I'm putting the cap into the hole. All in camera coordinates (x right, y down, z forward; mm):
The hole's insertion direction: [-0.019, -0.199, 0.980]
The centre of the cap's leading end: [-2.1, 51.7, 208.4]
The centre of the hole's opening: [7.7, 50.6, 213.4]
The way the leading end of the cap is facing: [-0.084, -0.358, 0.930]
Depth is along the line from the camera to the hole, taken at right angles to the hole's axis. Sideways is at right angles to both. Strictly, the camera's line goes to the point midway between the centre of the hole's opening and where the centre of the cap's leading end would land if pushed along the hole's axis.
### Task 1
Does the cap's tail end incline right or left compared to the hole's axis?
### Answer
right

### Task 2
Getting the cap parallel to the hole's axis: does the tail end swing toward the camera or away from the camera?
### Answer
toward

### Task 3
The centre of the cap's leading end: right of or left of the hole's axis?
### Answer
left
